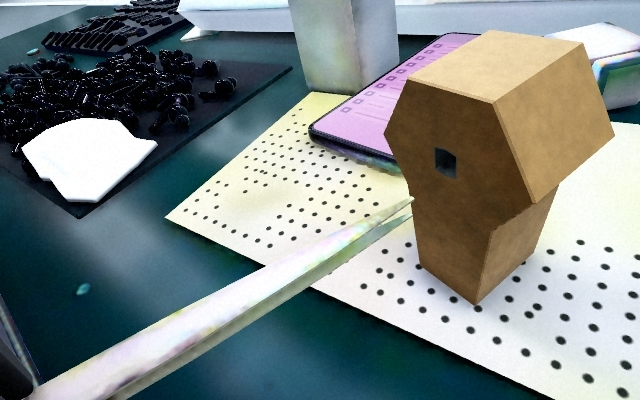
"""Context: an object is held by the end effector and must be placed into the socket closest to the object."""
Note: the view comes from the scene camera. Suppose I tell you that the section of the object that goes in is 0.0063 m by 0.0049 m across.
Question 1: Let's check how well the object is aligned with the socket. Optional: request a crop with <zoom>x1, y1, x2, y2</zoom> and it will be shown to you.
<zoom>320, 130, 490, 300</zoom>
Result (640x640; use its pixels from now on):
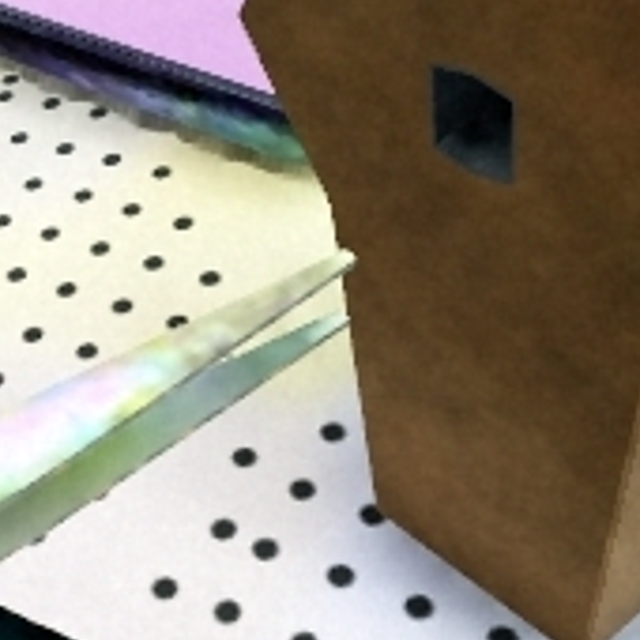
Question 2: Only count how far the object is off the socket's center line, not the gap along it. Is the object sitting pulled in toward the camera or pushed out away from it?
Pushed out away from the camera, 6.3 mm.
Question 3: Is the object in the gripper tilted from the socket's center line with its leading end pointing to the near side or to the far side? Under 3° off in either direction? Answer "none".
far side
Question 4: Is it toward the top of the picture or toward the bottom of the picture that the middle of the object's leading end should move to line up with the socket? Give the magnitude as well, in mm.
4.3 mm up
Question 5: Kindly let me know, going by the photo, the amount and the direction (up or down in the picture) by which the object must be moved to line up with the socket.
Up, 4.3 mm
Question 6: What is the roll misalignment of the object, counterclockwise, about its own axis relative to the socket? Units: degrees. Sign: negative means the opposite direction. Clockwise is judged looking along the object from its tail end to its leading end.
-1.6
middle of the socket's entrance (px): x=471, y=123
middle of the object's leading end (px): x=347, y=287
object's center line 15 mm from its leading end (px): x=187, y=376
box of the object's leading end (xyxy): [336, 247, 358, 326]
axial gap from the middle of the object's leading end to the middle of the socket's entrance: 12.2 mm
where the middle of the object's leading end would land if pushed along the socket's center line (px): x=464, y=202
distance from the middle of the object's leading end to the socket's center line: 7.6 mm
